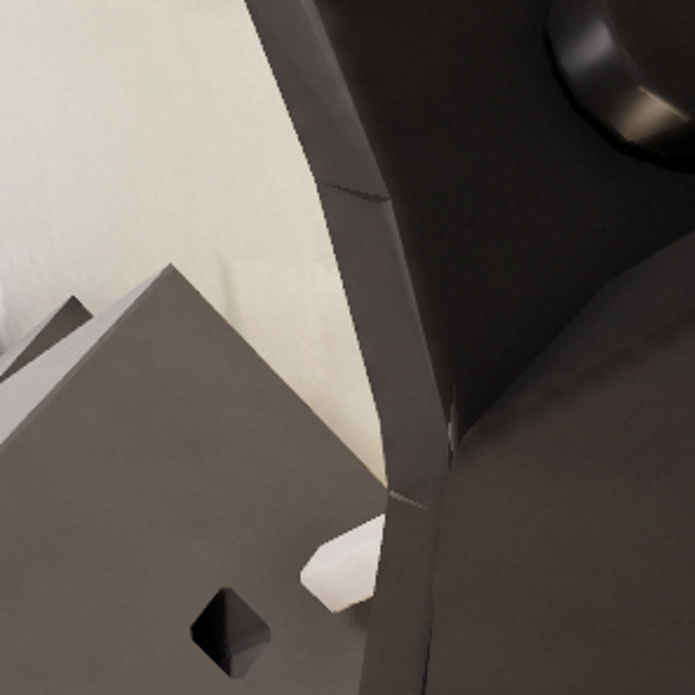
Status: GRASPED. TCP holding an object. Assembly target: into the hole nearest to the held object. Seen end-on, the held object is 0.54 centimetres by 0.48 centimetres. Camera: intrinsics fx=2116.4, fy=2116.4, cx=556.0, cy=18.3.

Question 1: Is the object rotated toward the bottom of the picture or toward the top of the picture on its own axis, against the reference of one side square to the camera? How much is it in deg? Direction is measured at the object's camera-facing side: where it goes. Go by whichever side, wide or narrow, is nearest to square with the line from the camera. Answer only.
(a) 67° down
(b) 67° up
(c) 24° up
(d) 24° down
d
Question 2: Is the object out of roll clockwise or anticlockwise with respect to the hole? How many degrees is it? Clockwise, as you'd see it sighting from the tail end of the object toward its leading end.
0°
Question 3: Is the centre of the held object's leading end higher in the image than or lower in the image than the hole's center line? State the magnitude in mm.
1 mm higher
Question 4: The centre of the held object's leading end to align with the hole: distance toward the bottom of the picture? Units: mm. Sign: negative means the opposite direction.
1
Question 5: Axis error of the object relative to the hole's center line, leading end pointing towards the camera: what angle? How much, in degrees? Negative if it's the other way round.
-2
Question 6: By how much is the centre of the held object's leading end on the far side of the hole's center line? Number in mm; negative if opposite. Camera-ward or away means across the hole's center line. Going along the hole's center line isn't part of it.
2
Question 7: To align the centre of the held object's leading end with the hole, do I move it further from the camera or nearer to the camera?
nearer
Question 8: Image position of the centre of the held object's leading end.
[329, 578]
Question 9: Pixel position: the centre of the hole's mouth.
[231, 633]
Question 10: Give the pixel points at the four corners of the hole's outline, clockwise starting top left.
[225, 581], [275, 633], [237, 685], [185, 632]
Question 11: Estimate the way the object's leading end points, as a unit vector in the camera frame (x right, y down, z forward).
[-0.56, 0.43, 0.71]
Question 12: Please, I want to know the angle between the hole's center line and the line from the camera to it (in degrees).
31
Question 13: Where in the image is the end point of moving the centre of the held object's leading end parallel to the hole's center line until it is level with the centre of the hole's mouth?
[242, 617]
